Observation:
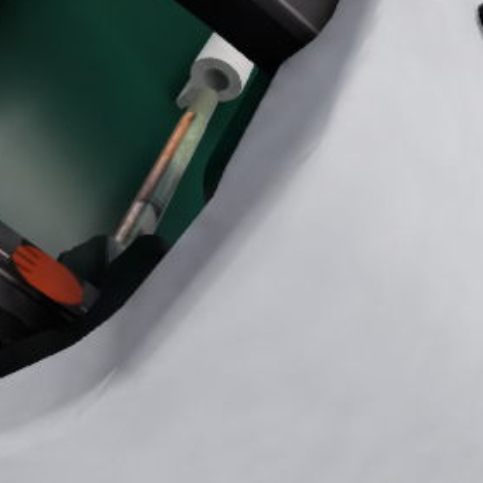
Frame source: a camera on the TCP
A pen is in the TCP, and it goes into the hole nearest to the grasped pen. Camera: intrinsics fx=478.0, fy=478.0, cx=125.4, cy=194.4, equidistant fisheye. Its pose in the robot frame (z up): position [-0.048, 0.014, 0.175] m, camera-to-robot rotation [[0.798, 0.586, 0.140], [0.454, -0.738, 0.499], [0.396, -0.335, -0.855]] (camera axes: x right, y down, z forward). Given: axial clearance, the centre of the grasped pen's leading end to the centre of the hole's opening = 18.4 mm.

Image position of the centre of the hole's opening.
[215, 80]

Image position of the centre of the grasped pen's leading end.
[208, 95]

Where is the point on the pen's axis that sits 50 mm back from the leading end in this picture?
[162, 180]

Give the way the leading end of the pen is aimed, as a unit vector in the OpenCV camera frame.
[0.43, -0.72, 0.54]

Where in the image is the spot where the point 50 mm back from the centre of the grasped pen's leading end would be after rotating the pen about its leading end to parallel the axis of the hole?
[158, 182]

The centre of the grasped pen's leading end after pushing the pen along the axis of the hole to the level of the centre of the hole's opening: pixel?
[222, 70]

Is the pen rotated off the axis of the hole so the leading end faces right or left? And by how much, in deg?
Left, 1°

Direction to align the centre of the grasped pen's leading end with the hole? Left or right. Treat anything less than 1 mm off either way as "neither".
neither

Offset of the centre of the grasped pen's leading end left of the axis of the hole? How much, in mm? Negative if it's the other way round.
-0.4

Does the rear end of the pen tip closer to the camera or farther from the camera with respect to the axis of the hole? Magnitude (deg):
Closer, 3°

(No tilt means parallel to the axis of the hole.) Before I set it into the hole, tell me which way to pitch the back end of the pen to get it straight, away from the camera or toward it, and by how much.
Away from the camera by 3°

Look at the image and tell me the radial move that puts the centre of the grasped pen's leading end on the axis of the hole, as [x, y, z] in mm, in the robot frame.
[1.1, 0.0, -7.1]

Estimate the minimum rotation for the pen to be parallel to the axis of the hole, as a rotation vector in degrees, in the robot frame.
[3, 0, 0]

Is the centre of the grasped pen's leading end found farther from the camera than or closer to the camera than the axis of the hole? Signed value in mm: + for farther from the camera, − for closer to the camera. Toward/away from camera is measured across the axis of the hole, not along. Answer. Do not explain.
-7.2

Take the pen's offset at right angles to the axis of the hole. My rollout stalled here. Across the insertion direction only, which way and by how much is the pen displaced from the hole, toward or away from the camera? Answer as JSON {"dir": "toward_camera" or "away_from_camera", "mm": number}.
{"dir": "toward_camera", "mm": 7.2}

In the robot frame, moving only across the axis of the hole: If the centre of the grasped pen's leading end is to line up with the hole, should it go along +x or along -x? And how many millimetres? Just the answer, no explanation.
+x, 1.1 mm
